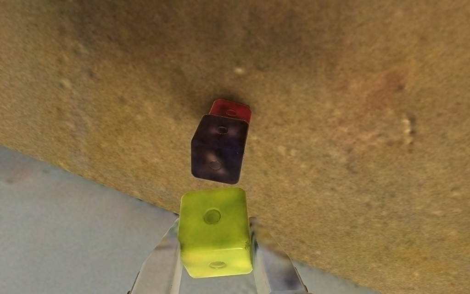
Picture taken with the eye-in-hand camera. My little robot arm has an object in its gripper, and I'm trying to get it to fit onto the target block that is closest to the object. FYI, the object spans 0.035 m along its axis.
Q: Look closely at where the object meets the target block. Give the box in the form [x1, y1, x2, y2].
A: [160, 74, 380, 294]
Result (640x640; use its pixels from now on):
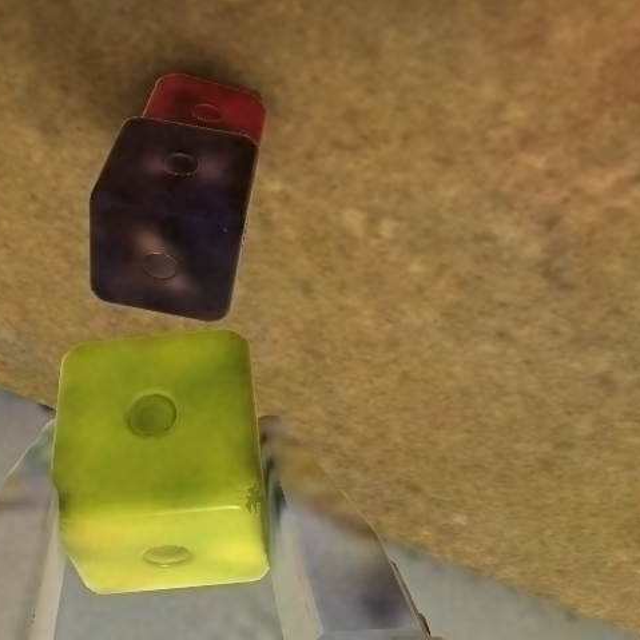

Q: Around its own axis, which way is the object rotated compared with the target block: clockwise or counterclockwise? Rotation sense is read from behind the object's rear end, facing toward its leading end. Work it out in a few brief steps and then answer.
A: Across its leading end, its midline runs from [82, 387] to [250, 371]
Matched to the target block, that would run from [80, 379] to [249, 380]
So it's rolled about 11° counterclockwise
=> Counterclockwise

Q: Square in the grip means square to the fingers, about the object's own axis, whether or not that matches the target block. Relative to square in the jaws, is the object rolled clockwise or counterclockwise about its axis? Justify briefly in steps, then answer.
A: Across its leading end, its midline runs from [82, 387] to [250, 371]
Square in the fingers, that would run from [80, 380] to [250, 379]
So it's rolled about 9° counterclockwise
=> Counterclockwise

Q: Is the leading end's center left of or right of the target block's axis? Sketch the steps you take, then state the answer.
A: Leading end at [165, 379], target block at [159, 267]
Gap along the axis ≈ 31.5 mm
Pushed straight on, it lands at [194, 271]
Its miss has a component of 34.8 px right
Scale that way ≈ 4.28 px/mm
Offset = 34.8 / 4.28 = 8.1 mm
=> Right

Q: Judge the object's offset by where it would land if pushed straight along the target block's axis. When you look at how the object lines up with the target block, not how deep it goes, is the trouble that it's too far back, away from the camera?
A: No

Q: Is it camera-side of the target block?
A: Yes.

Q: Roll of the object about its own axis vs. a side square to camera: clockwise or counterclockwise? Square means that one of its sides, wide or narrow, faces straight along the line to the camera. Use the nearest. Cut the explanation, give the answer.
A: Counterclockwise

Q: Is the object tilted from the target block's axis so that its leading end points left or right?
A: Left

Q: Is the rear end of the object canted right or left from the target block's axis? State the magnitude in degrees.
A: Right, 13°

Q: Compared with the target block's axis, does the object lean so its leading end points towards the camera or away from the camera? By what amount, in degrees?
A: Towards, 2°

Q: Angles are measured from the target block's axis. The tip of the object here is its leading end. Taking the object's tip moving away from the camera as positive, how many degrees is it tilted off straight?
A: -2°
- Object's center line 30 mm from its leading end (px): [167, 525]
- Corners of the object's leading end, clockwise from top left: [62, 339], [244, 321], [255, 415], [98, 429]
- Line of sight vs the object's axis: 58°
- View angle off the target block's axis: 47°
